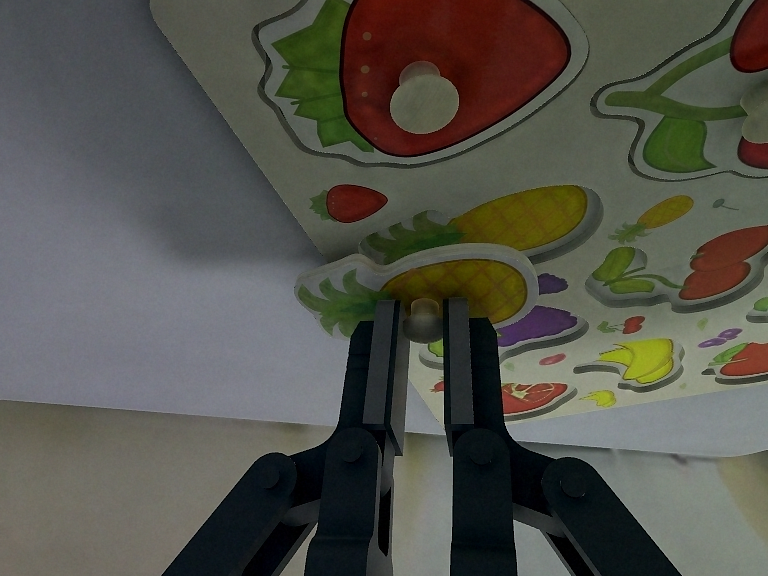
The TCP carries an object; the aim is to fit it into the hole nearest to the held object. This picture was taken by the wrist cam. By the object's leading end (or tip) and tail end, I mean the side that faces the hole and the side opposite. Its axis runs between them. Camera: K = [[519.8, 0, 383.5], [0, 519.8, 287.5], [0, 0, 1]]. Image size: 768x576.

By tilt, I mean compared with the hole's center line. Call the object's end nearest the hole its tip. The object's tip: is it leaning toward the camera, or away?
away
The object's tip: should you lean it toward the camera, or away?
toward
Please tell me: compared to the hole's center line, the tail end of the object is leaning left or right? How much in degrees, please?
left, 7.0°
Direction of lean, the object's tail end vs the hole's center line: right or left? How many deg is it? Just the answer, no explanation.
left, 7.0°
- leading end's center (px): (416, 291)
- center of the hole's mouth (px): (480, 242)
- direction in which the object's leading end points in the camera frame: [0.07, -0.79, 0.61]
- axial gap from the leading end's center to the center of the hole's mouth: 12.7 mm
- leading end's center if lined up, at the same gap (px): (488, 278)
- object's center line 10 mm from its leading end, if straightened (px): (419, 321)
